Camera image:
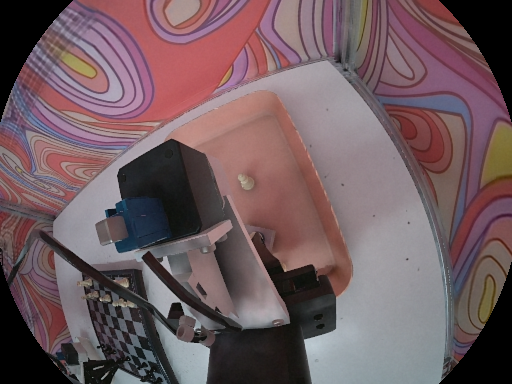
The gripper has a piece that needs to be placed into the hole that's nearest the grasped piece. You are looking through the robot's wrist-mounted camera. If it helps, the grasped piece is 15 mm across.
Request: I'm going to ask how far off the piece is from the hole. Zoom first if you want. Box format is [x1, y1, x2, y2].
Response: [230, 200, 330, 300]
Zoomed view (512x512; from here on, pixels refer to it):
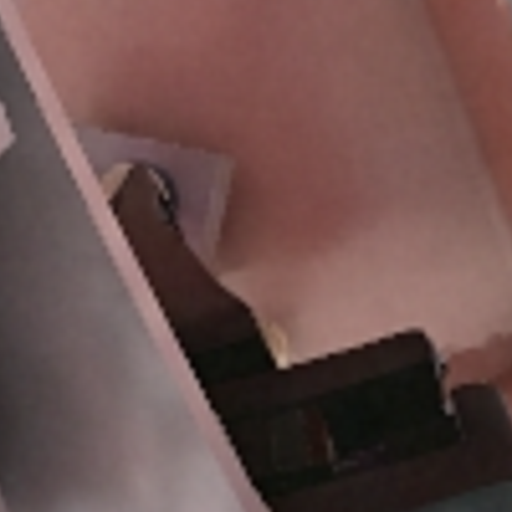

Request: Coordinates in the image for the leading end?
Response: [131, 198]

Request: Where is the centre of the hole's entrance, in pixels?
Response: [139, 199]

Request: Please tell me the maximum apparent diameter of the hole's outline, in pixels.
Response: 78 px

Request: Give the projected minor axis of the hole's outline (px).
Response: 76 px

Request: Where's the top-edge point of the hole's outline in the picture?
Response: [139, 160]

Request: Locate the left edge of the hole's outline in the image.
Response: [101, 199]

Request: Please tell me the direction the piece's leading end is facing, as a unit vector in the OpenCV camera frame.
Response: [0.14, 0.04, 0.99]

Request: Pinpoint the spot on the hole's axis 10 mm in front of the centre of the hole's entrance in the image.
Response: [127, 199]

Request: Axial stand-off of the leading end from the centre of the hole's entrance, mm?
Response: Can't tell exactly from nearly end-on: roughly 0 to 11 mm. A side view would help.

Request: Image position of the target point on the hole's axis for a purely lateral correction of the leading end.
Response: [133, 199]

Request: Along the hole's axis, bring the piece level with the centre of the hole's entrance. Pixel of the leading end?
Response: [137, 198]

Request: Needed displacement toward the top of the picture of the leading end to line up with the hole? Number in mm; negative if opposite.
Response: -0.2

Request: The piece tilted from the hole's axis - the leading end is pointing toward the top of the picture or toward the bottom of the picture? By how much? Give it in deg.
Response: Hard to tell from this view: somewhere between 24.0 degrees up and 49.0 degrees down. I'd look again from closer, or from another side.

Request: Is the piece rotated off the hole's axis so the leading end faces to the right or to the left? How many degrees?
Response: Unclear from this view: probably between 26.0 degrees left and 46.0 degrees right. I'd look again from closer, or from another side.
